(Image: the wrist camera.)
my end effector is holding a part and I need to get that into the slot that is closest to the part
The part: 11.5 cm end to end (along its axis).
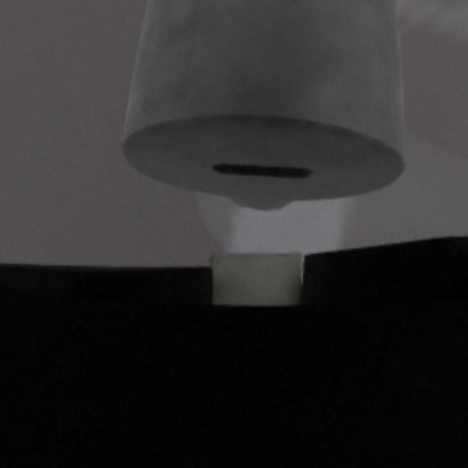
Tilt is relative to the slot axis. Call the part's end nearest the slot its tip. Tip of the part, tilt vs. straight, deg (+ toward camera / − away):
-13°
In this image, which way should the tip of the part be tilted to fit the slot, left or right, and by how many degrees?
Right, 4 degrees
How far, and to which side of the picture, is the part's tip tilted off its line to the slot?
4° to the left
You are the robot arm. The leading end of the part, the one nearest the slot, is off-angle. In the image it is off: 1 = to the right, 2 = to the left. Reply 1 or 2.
2
